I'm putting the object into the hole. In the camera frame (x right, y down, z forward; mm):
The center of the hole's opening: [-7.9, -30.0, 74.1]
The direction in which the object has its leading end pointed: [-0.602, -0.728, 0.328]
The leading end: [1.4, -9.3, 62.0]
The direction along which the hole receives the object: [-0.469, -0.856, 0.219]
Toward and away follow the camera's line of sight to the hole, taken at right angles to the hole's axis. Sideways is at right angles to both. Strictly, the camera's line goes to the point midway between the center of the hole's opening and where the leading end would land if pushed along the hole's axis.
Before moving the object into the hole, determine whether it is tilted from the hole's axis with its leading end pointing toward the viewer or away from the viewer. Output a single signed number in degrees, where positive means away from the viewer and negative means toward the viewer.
+6
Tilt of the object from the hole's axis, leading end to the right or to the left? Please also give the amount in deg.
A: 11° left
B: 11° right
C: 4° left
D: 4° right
A
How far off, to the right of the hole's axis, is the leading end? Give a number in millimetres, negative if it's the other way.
-1
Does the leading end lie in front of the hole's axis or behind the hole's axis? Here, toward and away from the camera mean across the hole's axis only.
in front
